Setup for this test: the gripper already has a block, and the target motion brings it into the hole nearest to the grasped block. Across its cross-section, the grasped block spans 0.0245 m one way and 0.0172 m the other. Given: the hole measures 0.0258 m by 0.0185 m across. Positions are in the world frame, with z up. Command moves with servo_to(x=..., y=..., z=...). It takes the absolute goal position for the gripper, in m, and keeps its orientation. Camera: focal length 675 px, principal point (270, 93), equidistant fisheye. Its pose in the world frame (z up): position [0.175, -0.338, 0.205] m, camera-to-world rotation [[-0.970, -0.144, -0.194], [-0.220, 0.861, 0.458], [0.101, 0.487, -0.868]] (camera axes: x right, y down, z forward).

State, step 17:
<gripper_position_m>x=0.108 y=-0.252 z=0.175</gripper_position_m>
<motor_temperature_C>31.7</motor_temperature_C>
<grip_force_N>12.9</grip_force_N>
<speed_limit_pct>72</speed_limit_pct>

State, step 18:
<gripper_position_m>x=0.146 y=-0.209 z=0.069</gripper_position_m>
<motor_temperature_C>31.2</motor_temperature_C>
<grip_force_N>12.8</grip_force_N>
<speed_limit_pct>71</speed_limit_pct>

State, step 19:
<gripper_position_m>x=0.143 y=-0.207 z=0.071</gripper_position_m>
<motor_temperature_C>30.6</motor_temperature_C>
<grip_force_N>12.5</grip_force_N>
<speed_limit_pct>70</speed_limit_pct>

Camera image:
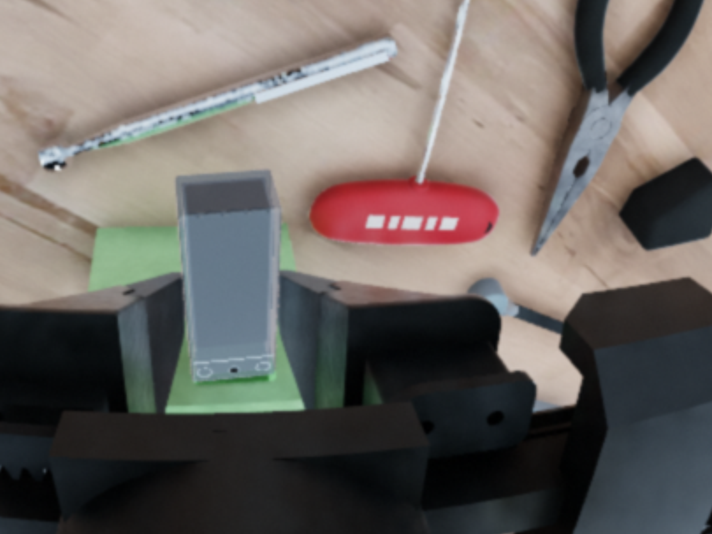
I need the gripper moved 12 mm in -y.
servo_to(x=0.143, y=-0.219, z=0.071)
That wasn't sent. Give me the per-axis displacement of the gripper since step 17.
x=0.035 y=0.045 z=-0.104
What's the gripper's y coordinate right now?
-0.207 m
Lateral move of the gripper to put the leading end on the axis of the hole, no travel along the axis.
servo_to(x=0.142, y=-0.207, z=0.064)
